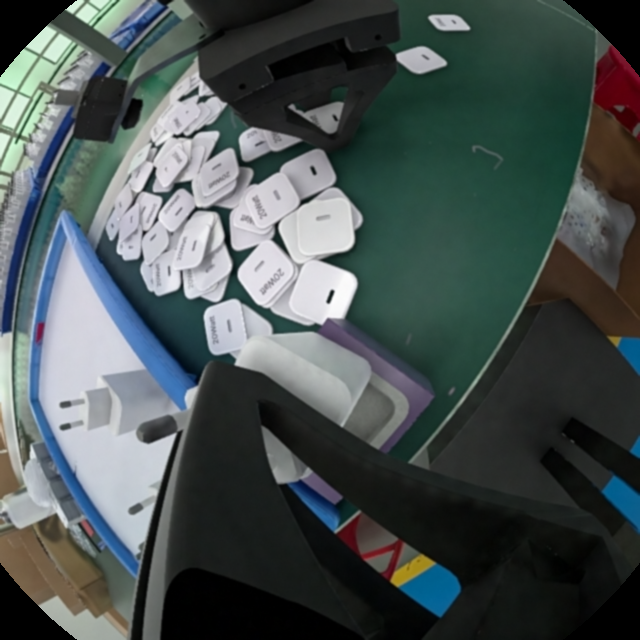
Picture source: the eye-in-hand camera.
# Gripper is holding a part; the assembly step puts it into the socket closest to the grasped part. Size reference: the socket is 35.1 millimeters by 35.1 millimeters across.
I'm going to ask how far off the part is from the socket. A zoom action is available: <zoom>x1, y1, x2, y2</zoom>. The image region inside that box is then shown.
<zoom>160, 220, 440, 500</zoom>
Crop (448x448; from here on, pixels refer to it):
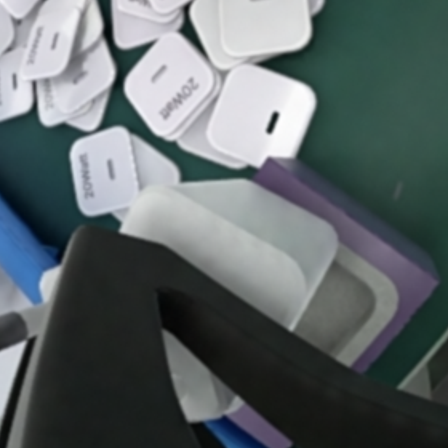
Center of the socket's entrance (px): (291, 309)
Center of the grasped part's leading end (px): (259, 257)
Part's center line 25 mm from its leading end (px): (224, 281)
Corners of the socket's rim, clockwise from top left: (275, 216), (386, 297), (304, 392), (204, 315)
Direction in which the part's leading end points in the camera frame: [0.29, 0.02, 0.96]
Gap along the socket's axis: 2 mm
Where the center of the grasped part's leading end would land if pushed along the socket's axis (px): (261, 256)
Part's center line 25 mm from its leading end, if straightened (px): (223, 281)
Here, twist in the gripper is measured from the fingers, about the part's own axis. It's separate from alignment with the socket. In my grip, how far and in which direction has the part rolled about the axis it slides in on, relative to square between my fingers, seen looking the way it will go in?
7° counterclockwise
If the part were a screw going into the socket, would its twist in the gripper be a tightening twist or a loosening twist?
It would be a loosening twist of 7 degrees.
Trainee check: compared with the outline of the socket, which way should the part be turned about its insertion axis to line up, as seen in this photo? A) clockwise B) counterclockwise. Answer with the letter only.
A
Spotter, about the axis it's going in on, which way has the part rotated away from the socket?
Counterclockwise
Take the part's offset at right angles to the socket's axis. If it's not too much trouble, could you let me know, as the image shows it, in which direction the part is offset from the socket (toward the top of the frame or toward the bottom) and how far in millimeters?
Toward the top of the frame, 14 mm
